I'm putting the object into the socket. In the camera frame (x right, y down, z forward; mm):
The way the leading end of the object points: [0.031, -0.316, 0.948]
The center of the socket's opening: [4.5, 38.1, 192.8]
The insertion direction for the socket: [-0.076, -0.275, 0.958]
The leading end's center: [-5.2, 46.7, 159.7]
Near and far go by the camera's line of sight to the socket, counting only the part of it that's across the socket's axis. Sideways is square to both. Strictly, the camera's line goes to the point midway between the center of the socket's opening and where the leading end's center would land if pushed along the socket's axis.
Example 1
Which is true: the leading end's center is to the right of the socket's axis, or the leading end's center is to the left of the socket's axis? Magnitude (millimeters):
12.0 mm left

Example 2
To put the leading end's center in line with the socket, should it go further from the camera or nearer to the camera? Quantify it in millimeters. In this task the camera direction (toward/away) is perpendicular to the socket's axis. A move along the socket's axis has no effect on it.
2.3 mm further

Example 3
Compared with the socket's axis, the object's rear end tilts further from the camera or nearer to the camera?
further

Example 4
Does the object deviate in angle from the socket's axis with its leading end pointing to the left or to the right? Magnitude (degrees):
6.4° right
